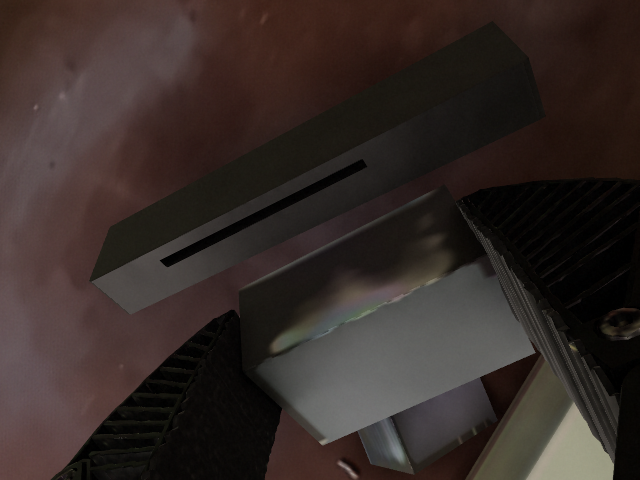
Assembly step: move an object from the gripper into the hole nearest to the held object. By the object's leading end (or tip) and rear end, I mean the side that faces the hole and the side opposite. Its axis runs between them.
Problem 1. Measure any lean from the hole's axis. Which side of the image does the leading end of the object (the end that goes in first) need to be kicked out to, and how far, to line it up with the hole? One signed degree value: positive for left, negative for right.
-3°
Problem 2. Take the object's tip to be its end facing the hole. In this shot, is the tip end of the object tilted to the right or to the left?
It's tilted to the left.
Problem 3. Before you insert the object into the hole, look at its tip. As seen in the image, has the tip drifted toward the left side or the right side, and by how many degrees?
The left side, 3 degrees
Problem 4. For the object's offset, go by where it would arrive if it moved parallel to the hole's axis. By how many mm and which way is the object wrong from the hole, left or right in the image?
19.1 mm right
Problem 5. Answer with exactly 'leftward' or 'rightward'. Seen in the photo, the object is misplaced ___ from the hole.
rightward
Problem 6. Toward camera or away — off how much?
5.5 mm away from the camera.
